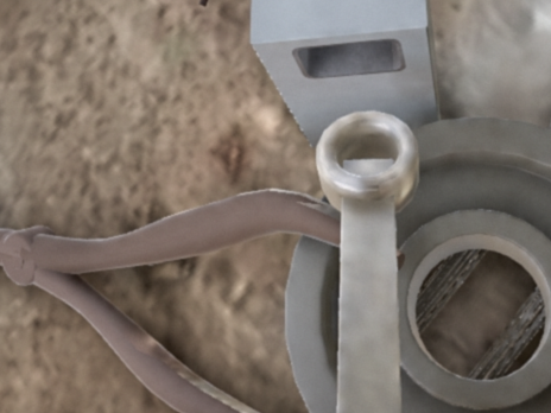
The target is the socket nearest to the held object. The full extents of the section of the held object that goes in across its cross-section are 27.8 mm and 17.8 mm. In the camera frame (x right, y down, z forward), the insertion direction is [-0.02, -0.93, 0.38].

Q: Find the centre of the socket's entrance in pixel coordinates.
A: (350, 59)
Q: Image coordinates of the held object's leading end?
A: (367, 125)
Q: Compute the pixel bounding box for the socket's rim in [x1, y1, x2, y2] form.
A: [295, 39, 401, 77]
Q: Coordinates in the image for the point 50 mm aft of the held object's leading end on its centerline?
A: (371, 283)
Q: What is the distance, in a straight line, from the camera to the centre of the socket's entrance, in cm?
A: 23.6 cm
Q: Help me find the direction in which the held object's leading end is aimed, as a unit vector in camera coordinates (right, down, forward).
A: [0.00, -0.78, 0.63]
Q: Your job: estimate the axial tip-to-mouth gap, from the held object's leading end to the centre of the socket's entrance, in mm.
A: 24.4 mm
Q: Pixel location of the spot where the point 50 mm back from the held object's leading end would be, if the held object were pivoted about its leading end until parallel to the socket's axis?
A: (373, 301)
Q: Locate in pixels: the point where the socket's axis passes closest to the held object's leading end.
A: (351, 133)
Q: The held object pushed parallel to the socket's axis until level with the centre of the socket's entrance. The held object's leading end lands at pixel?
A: (364, 50)
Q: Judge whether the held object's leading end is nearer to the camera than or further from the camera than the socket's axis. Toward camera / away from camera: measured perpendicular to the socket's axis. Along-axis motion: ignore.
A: Nearer
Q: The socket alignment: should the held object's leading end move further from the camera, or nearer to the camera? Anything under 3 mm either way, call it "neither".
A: Further
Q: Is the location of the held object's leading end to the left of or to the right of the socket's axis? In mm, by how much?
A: Right, 4.6 mm
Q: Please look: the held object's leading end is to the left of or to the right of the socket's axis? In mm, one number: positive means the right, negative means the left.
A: 4.6
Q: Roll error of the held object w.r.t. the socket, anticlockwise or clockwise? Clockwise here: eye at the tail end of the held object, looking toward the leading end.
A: Clockwise
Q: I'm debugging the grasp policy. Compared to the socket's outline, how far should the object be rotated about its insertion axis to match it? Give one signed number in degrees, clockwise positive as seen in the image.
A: -5°
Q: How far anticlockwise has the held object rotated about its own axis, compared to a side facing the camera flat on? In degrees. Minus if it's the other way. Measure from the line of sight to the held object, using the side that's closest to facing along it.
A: 2
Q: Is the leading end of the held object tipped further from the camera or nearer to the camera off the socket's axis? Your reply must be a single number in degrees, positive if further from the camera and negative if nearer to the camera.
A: 17
